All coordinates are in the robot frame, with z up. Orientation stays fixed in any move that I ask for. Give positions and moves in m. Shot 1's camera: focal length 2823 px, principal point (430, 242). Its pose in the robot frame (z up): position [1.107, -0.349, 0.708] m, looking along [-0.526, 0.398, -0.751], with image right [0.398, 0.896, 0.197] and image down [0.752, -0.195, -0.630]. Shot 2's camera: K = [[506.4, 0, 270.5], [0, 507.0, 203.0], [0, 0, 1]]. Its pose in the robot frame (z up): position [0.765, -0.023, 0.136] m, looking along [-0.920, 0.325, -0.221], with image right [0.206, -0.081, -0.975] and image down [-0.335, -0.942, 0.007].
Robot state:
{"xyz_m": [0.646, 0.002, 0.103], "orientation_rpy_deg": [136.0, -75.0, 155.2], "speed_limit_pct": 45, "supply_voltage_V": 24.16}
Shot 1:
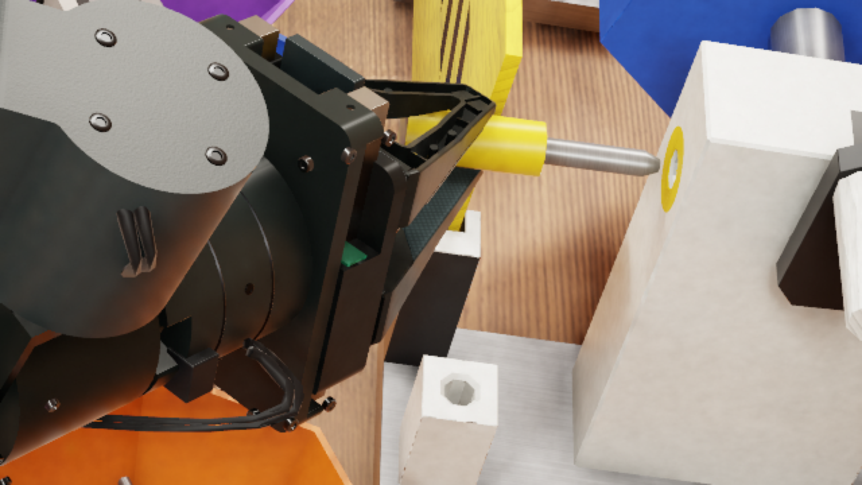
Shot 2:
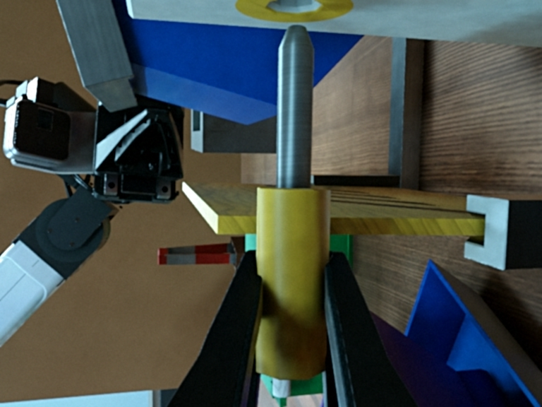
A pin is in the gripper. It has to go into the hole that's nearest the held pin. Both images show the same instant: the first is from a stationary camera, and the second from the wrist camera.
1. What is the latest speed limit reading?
45%
